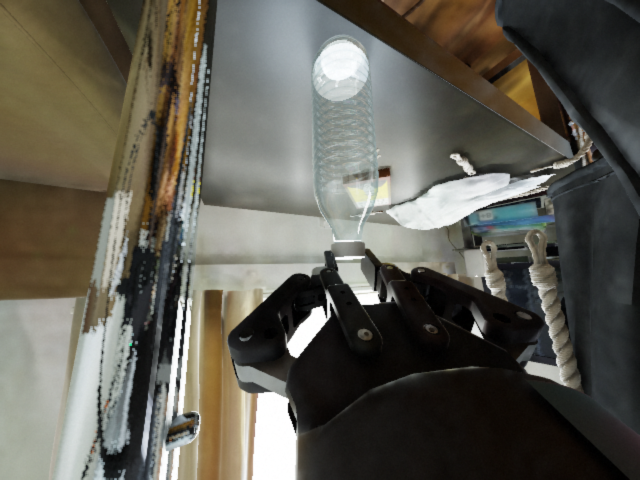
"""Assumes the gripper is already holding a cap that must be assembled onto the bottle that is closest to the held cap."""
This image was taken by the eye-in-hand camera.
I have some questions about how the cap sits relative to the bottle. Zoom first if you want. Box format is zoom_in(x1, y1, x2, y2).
zoom_in(310, 200, 410, 300)
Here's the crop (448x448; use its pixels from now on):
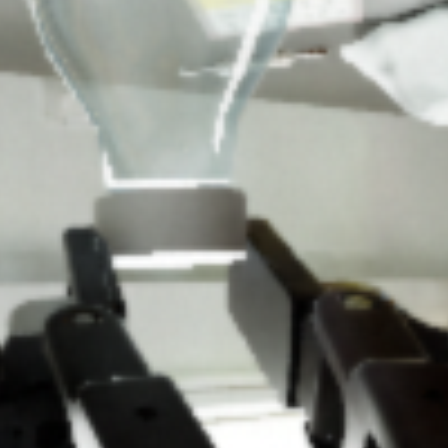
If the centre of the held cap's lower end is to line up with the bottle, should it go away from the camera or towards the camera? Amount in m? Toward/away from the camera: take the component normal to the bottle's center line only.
Hard to tell from this view: somewhere between 0.0080 m towards and 0.0160 m away. I'd look again from closer, or from another side.
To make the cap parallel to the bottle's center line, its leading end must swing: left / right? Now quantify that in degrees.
0 degrees
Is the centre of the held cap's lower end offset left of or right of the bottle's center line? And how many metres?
Left, 0.0003 m
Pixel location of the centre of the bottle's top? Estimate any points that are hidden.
[169, 186]
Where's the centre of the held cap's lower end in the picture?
[168, 199]
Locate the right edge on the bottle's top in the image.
[234, 183]
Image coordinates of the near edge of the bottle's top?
[168, 175]
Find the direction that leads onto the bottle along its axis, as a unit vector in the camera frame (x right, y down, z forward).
[-0.03, -0.99, 0.17]
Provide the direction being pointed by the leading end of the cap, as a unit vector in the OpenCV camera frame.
[-0.03, -0.98, 0.18]
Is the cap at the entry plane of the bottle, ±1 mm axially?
No
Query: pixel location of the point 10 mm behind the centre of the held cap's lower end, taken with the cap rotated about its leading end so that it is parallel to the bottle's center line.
[170, 250]
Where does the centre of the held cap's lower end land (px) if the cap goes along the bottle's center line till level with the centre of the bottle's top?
[167, 184]
